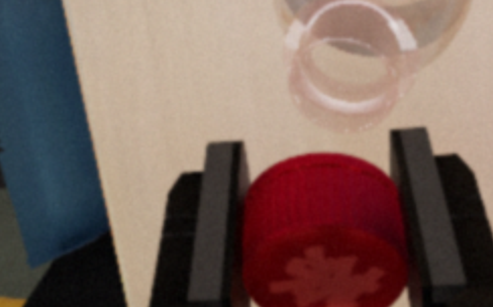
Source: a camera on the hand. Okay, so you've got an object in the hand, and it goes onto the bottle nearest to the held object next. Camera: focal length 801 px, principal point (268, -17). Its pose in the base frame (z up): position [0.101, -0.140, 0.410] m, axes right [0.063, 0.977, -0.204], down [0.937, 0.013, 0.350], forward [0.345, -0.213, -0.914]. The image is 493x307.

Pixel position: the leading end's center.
(321, 207)
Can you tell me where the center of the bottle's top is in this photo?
(342, 86)
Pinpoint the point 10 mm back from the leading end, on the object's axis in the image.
(324, 251)
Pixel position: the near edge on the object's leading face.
(339, 152)
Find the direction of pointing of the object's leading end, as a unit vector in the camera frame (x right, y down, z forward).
[0.00, -0.55, 0.83]
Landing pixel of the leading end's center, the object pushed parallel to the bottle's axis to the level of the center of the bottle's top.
(343, 114)
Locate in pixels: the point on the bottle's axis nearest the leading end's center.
(319, 174)
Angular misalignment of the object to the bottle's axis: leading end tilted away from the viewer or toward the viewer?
toward
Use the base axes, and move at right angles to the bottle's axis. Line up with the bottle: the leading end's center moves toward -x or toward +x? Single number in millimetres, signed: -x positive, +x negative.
+7.1
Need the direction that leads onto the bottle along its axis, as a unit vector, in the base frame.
[0.00, 0.00, -1.00]
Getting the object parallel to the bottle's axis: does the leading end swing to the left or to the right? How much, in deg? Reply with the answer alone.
13 degrees right
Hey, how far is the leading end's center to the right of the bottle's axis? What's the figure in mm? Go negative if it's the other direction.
+1.9
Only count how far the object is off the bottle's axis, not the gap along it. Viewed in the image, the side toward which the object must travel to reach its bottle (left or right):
Left
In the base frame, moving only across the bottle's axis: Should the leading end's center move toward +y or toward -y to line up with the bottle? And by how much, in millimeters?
0.2 mm -y
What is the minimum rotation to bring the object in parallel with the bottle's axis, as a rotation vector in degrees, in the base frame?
[11, -14, 0]
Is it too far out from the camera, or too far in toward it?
Too far out from the camera, 6.9 mm.
